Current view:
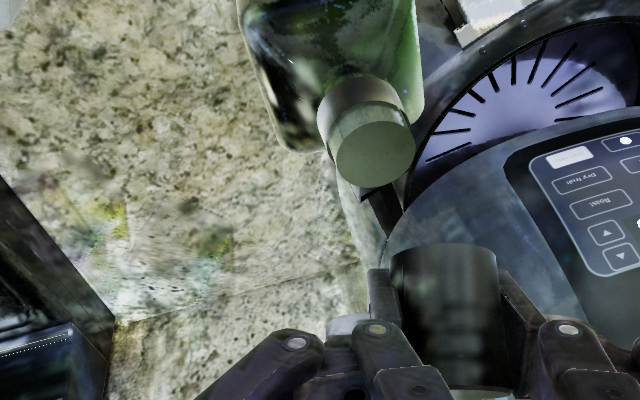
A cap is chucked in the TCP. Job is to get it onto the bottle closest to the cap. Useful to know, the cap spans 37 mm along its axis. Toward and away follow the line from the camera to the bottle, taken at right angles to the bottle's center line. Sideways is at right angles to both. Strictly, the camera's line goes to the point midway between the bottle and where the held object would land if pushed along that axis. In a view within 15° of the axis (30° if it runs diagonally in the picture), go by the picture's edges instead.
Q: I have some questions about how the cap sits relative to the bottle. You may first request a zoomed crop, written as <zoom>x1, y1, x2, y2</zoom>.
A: <zoom>250, 30, 620, 400</zoom>
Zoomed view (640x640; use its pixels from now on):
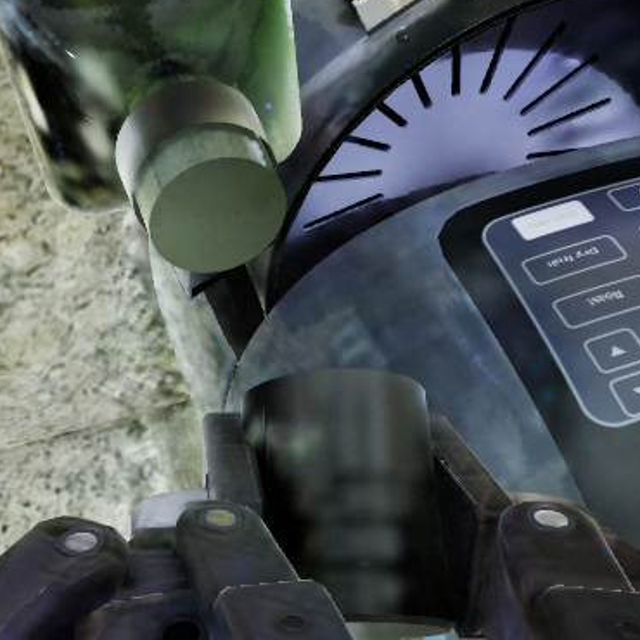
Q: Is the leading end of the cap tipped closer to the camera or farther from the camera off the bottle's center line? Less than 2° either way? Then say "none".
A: closer
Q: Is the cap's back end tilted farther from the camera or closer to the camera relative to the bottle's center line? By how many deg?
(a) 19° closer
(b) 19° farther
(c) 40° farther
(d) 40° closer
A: b
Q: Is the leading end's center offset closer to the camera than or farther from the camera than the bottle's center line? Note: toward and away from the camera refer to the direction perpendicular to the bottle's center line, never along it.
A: farther
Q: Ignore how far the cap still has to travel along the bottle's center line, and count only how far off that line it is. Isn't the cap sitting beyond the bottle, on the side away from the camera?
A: Yes
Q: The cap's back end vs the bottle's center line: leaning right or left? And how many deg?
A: left, 18°
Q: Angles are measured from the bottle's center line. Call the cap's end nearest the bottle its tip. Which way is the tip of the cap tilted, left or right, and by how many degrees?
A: Right, 18 degrees
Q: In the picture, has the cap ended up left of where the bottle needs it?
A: No
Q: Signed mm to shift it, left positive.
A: 5 mm
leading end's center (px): [330, 400]
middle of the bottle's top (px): [218, 217]
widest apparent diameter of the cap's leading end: 185 px
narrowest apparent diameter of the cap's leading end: 58 px
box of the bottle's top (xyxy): [148, 157, 286, 272]
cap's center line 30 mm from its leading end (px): [346, 582]
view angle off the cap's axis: 71°
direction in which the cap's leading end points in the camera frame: [0.02, -0.90, 0.43]
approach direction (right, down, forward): [-0.16, -0.64, 0.75]
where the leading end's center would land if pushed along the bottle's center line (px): [265, 257]
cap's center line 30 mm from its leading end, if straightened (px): [399, 550]
